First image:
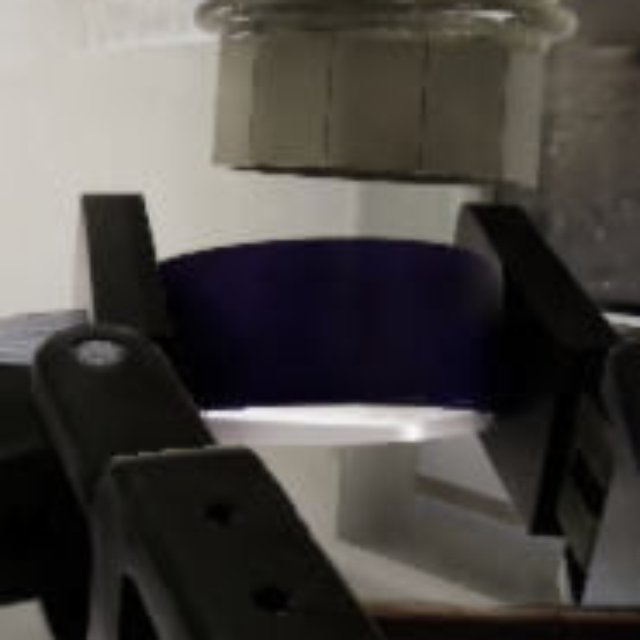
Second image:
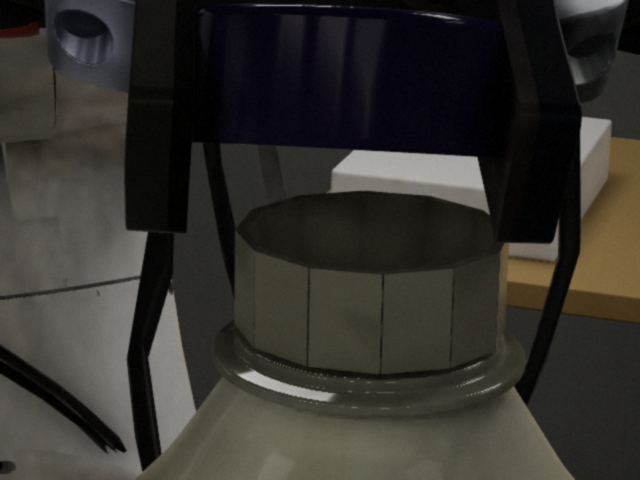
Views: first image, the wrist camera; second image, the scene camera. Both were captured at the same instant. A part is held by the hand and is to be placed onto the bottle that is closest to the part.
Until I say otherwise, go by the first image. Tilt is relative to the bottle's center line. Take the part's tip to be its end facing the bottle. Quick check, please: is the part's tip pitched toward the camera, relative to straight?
No

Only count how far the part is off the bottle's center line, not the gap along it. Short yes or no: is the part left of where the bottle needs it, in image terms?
Yes

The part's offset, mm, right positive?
-6 mm

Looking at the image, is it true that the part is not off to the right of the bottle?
Yes

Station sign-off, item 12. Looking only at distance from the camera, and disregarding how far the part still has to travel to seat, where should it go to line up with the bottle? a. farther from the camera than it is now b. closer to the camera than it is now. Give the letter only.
b

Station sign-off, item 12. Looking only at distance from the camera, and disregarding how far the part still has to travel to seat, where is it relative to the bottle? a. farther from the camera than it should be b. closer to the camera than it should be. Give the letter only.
a

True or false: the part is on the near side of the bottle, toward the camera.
False

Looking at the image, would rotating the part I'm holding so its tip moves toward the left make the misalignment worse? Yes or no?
Yes

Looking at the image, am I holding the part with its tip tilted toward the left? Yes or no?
Yes

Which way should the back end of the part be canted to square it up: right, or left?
It should be canted left.
